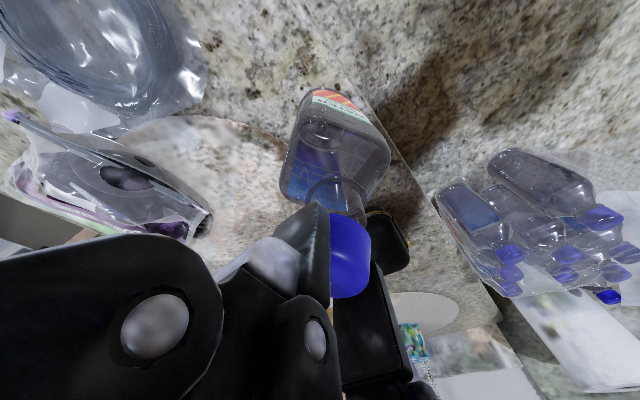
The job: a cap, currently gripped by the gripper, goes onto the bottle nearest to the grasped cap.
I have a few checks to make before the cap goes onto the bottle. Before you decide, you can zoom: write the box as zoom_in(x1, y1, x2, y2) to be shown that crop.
zoom_in(280, 160, 390, 270)
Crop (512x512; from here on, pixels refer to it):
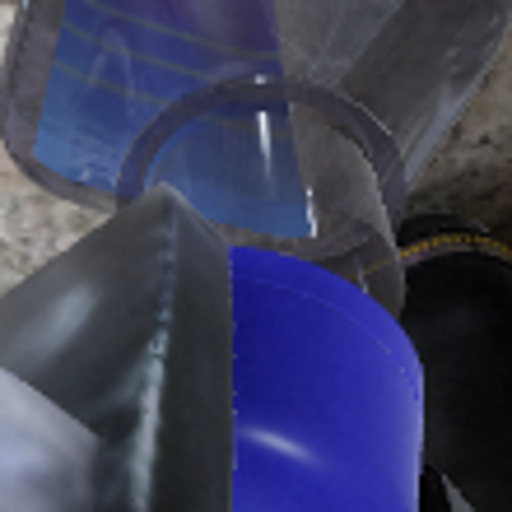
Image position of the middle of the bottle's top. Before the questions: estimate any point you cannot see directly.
(271, 303)
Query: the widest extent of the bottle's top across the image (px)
268 px
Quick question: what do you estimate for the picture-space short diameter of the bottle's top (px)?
186 px
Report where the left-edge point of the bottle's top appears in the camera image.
(138, 315)
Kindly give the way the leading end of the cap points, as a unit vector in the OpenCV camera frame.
[0.23, -0.59, 0.77]
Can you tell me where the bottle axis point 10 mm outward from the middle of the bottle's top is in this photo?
(281, 387)
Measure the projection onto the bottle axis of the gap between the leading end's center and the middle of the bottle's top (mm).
6.3 mm
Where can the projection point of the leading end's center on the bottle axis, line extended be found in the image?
(277, 354)
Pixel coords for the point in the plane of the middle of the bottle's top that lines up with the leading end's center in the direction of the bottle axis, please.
(245, 320)
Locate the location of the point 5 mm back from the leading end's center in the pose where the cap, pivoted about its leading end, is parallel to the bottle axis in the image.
(253, 416)
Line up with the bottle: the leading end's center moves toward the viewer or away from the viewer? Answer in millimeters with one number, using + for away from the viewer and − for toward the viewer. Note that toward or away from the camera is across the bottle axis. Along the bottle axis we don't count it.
-2.0
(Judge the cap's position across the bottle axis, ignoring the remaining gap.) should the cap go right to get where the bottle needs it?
yes
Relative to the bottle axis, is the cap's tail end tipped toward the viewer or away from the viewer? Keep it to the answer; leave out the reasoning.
toward
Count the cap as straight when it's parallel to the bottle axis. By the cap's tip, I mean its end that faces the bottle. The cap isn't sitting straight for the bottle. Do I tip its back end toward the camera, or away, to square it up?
Away
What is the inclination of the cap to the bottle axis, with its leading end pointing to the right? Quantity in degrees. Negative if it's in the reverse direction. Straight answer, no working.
13.8
